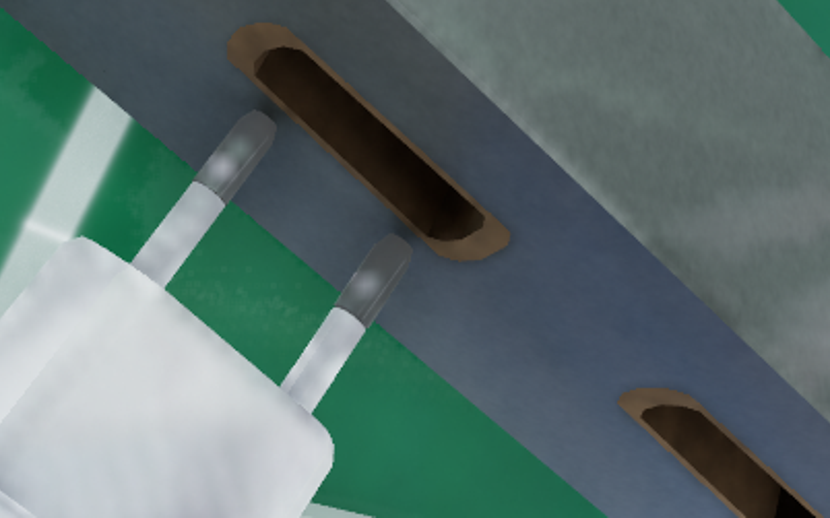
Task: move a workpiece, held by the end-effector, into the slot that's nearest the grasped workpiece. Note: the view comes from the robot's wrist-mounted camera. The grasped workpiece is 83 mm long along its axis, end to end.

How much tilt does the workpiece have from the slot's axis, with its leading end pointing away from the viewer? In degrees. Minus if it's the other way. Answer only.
-14
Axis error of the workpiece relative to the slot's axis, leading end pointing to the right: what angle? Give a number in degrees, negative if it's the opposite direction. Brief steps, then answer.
Leading end at (336, 178)
30 mm back along its center line: (139, 455)
If it were straight, that would be at (184, 466)
The difference has a component of 46.4 px to the left
At about 12.14 px/mm, that's 46.4 / 12.14 = 3.8 mm
Its tail end leans asin(3.8 / 30) = 7° that way, so its leading end points to the right
Answer: +7
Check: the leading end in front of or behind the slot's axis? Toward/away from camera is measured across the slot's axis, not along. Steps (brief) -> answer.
Leading end at (336, 178), slot at (371, 147)
Gap along the axis ≈ 0.6 mm
Pushed straight in, it lands at (338, 173)
Its miss has a component of 38.3 px away from the viewer
Scale that way ≈ 5.74 px/mm
Offset = 38.3 / 5.74 = 6.7 mm
Answer: Behind
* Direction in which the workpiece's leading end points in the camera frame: [0.55, -0.73, 0.40]
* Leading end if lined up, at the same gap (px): (368, 152)
